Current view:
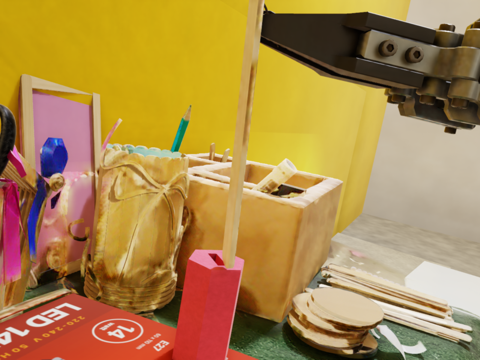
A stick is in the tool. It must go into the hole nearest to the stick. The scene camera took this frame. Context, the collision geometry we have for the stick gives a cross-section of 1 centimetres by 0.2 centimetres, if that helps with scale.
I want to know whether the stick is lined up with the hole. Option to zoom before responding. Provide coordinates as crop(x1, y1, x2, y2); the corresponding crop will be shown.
crop(150, 190, 290, 330)
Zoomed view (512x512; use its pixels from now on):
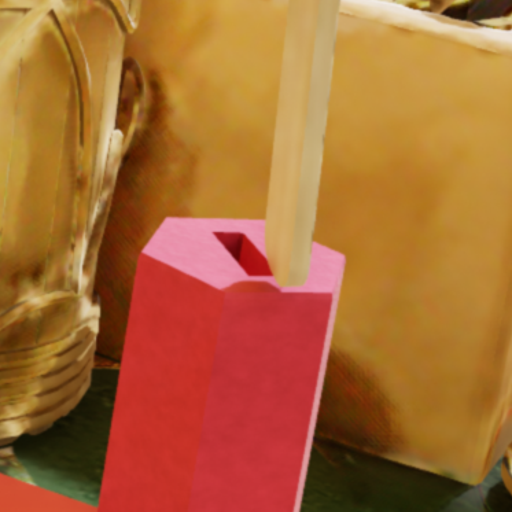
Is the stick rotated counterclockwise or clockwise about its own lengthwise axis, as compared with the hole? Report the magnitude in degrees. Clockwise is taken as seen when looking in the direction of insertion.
clockwise, 7 degrees
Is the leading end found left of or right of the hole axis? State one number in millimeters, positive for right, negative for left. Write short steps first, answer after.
Leading end at (283, 276), hole at (245, 253)
Gap along the axis ≈ 1.8 mm
Pushed straight in, it lands at (280, 293)
Its miss has a component of 41.2 px right
Scale that way ≈ 10.11 px/mm
Offset = 41.2 / 10.11 = 4.1 mm
Final answer: 4.1
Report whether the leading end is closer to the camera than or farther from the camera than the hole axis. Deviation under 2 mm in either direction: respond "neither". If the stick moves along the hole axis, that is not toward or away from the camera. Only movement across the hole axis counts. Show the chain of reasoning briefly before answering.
Leading end at (283, 276), hole at (245, 253)
Gap along the axis ≈ 1.8 mm
Pushed straight in, it lands at (280, 293)
Its miss has a component of 33.2 px closer to the camera
Scale that way ≈ 3.7 px/mm
Offset = 33.2 / 3.7 = 9.0 mm
Final answer: closer
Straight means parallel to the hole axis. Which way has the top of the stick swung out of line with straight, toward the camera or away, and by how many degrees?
Toward the camera, 5°
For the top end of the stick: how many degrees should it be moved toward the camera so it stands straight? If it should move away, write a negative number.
-5°
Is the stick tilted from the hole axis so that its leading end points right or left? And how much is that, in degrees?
right, 4 degrees
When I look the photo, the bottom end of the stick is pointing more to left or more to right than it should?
right
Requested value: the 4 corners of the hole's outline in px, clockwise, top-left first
(211, 231), (243, 232), (282, 276), (248, 276)
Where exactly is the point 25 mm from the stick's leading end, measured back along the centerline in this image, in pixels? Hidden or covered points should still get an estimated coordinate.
(311, 28)
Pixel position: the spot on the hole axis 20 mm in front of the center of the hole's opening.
(278, 64)
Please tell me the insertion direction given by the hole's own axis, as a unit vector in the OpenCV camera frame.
[-0.17, 0.97, 0.17]
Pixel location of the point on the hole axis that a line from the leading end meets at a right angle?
(248, 237)
